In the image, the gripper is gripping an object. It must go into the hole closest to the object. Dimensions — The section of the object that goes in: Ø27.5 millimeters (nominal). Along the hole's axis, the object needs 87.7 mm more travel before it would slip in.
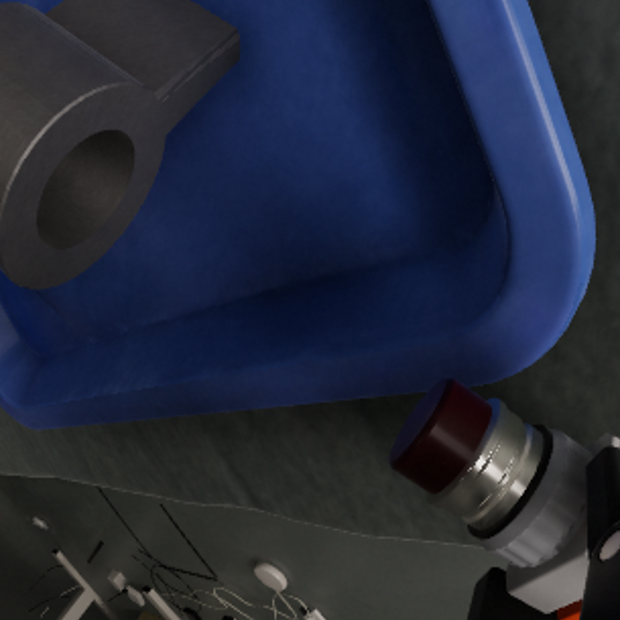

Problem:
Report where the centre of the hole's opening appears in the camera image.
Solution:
(87, 190)
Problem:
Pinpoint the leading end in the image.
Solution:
(416, 419)
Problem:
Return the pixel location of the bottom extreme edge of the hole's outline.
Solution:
(48, 247)
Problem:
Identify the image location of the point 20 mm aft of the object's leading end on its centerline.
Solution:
(499, 475)
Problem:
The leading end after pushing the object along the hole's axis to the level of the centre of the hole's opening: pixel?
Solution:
(93, 180)
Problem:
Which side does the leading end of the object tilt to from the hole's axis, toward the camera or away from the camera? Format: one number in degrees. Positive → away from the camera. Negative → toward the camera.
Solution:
-11
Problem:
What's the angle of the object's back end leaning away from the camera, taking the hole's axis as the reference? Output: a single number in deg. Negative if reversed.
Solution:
11
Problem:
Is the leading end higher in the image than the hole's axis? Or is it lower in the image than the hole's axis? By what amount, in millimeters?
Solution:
higher, 2.5 mm
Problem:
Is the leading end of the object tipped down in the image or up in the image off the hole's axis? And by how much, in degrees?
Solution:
0°
